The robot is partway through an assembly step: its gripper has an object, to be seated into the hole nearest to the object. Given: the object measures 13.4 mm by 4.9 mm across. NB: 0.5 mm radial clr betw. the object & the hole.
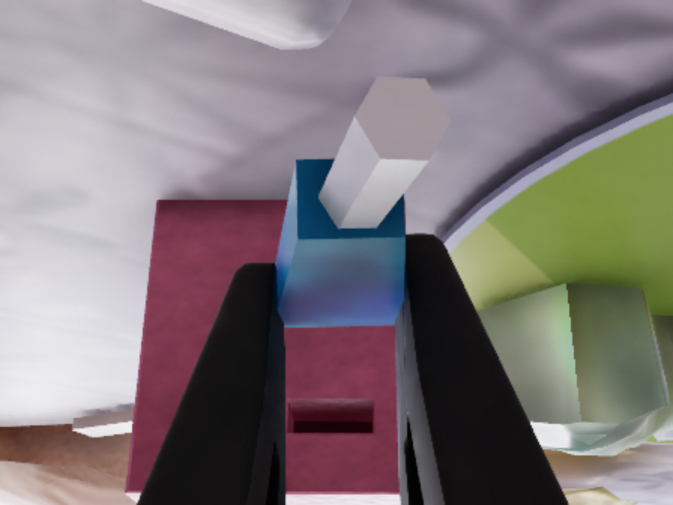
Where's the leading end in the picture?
x=336, y=304

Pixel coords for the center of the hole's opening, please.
x=331, y=415

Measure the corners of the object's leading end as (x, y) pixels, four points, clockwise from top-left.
x=271, y=281, x=400, y=280, x=401, y=326, x=271, y=328

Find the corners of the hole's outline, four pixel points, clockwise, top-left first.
x=288, y=398, x=374, y=398, x=374, y=433, x=286, y=432

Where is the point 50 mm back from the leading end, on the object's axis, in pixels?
x=371, y=138

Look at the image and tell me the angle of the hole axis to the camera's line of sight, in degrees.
16°

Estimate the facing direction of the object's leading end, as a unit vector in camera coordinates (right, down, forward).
[-0.04, 0.17, 0.98]

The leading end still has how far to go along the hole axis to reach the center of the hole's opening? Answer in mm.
57.0 mm

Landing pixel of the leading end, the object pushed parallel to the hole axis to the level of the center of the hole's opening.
x=343, y=439

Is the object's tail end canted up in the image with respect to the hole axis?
No

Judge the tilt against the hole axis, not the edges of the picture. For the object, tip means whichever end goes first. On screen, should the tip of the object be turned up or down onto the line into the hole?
down

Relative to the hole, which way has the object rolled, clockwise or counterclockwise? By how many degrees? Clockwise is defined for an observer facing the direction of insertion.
Counterclockwise, 1°

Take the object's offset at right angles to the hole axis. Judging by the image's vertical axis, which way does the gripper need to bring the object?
Up

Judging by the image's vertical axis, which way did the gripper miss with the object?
Down

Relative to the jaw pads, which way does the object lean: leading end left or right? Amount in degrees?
Left, 2°

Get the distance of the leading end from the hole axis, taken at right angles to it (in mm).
4.6 mm
